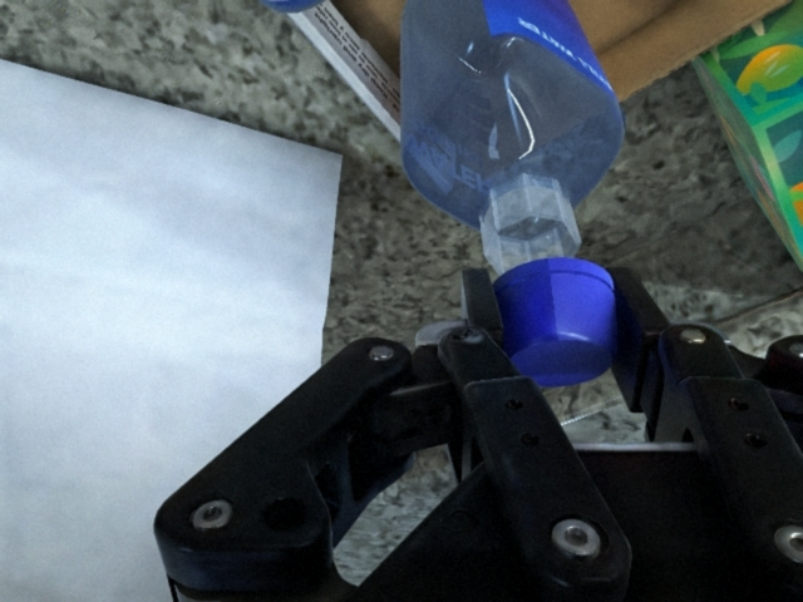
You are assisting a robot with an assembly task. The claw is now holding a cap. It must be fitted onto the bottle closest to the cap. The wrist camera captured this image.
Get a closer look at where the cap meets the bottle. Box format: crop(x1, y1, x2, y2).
crop(410, 180, 630, 400)
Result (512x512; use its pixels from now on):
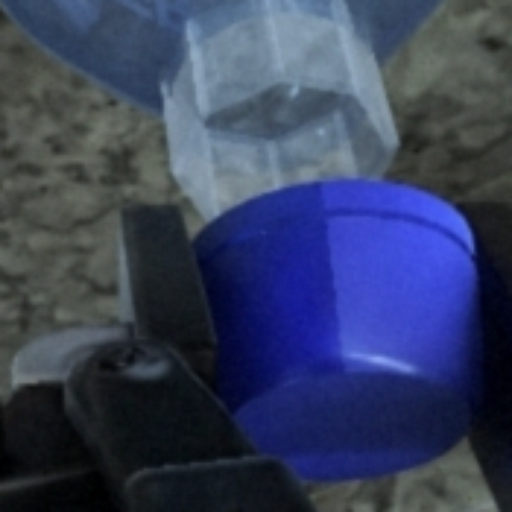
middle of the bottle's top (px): (284, 159)
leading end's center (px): (323, 256)
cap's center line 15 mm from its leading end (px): (338, 375)
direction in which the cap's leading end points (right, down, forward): [0.02, -0.84, 0.54]
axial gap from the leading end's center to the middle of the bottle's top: 14 mm
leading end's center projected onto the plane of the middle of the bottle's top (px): (305, 172)
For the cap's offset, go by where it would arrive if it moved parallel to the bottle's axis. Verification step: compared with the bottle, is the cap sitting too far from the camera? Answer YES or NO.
YES
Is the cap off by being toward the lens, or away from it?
Away from the lens, 3 mm.
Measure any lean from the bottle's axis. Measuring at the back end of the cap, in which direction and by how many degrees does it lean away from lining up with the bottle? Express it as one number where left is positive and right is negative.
+4°
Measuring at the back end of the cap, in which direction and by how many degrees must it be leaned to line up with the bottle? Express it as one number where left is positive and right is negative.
-4°
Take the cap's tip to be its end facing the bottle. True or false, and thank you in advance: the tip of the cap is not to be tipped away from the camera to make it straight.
False
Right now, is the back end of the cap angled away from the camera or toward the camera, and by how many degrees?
Away from the camera, 11 degrees
